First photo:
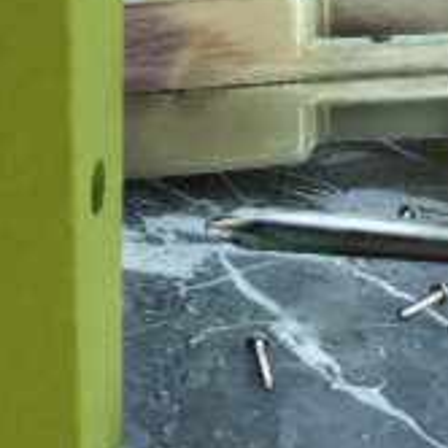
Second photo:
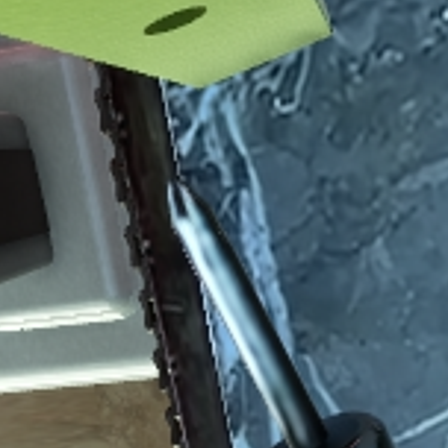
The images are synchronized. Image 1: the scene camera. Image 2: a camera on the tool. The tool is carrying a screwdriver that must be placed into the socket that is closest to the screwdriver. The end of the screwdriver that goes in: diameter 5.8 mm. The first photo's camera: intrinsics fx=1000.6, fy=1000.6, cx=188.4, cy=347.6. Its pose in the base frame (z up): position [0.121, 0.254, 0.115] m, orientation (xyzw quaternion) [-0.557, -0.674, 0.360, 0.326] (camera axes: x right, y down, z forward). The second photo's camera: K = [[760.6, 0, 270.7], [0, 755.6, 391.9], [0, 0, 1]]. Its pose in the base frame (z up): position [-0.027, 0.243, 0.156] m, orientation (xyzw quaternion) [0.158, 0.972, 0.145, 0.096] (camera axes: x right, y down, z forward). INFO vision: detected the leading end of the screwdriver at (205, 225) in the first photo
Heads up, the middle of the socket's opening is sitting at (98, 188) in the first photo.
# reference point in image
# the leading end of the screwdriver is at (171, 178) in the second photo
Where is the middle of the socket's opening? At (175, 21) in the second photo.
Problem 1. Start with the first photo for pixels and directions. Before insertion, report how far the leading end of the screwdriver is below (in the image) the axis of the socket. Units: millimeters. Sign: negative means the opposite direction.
3.5

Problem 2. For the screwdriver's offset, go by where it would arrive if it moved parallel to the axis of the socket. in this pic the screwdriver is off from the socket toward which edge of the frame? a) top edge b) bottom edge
b

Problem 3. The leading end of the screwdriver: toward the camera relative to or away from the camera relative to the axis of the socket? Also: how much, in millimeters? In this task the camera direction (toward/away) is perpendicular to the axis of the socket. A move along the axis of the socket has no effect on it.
toward, 6.5 mm

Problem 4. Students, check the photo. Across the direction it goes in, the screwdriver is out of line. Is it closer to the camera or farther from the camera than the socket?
Closer

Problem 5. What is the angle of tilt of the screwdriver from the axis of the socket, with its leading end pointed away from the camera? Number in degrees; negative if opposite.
-7.1

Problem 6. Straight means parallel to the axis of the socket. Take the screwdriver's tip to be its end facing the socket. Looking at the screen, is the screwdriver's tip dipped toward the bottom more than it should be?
Yes
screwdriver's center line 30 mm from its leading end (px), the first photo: (429, 241)
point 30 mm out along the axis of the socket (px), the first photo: (309, 210)
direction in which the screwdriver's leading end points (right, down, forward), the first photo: [-1.00, -0.07, 0.00]
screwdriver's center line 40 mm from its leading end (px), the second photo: (310, 442)
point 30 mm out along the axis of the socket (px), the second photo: (260, 260)
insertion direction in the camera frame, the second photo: [-0.33, -0.91, -0.25]
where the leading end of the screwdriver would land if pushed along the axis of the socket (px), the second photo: (121, 45)
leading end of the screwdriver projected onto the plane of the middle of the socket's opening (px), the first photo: (84, 212)
